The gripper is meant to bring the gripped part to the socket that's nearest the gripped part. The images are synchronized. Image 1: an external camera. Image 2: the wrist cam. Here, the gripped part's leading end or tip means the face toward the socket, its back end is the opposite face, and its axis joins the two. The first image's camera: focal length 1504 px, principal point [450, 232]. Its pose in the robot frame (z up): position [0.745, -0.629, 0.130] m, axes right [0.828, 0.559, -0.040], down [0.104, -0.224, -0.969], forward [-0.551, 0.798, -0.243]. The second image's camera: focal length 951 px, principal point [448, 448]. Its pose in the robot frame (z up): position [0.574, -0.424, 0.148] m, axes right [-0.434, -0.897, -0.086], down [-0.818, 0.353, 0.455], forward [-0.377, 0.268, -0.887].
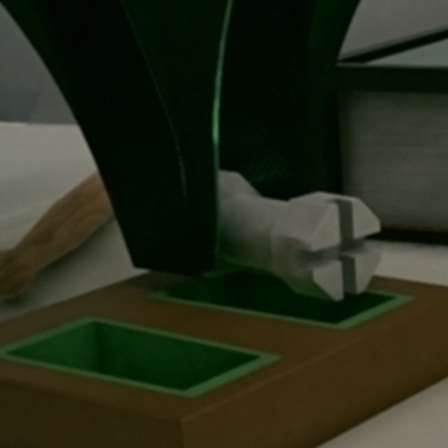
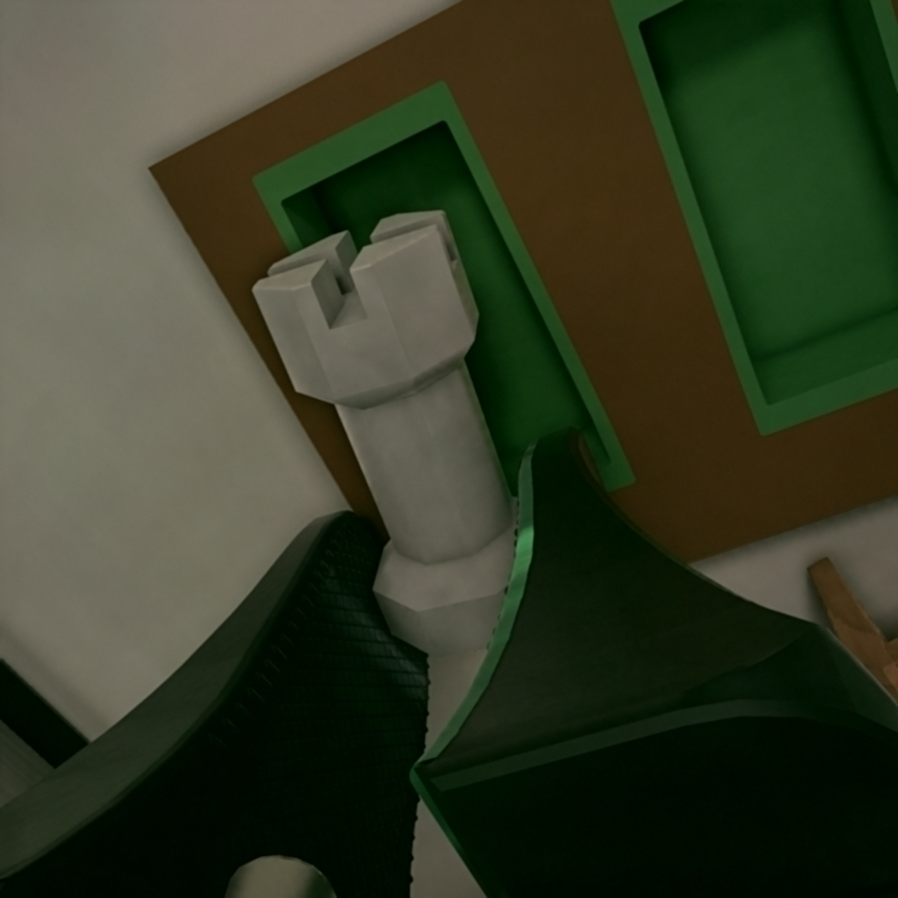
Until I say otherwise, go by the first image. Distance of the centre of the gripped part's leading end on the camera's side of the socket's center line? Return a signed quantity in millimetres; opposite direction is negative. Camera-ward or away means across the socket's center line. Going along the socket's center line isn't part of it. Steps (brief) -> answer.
The first image: leading end at [276, 284], socket at [280, 295]
The second image: leading end at [431, 396], socket at [450, 340]
Let g be the gap along the axis, d the offset away from the first image's camera, and s the offset to the right in the first image
s ≈ -0.6 mm
In the first image it looks 2.5 mm out along the axis: 0.96 g + 0.28 d = 2.5
In the second image it looks 7.2 mm out along the axis: 0.36 g + 0.92 d - 0.16 s = 7.2
Solving: g = 0.4 mm, d = 7.6 mm
Answer: -7.6
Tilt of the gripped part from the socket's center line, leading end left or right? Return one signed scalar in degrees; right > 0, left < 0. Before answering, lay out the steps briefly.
Leading end at [276, 284]
20 mm back along its center line: [270, 194]
If it were straight, that would be at [270, 194]
The difference has a component of 0.3 px right
At about 4.73 px/mm, that's 0.3 / 4.73 = 0.1 mm
Its back end leans asin(0.1 / 20) = 0° that way
Answer: 0
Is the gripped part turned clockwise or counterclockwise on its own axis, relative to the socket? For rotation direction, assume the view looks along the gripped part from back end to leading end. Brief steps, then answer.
Across its leading end, its midline runs from [255, 291] to [297, 278]
Matched to the socket, that would run from [258, 291] to [294, 277]
So it's rolled about 7° clockwise
Answer: clockwise
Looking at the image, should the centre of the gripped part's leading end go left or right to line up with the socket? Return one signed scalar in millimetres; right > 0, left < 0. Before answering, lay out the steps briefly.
Leading end at [276, 284], socket at [280, 295]
Gap along the axis ≈ 0.4 mm
Pushed straight in, it lands at [276, 286]
Its miss has a component of 2.9 px left
Scale that way ≈ 4.71 px/mm
Offset = 2.9 / 4.71 = 0.6 mm
Answer: 0.6
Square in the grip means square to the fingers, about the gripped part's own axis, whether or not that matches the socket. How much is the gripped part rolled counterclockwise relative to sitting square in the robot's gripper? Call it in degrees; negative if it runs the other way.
-7
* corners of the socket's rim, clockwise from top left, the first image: [162, 296], [235, 269], [400, 295], [332, 326]
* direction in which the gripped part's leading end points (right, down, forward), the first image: [0.04, 0.97, 0.25]
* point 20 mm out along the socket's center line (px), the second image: [433, 410]
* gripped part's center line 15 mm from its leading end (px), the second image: [416, 452]
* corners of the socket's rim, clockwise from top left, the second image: [271, 205], [453, 114], [612, 463], [447, 524]
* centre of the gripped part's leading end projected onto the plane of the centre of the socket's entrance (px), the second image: [431, 395]
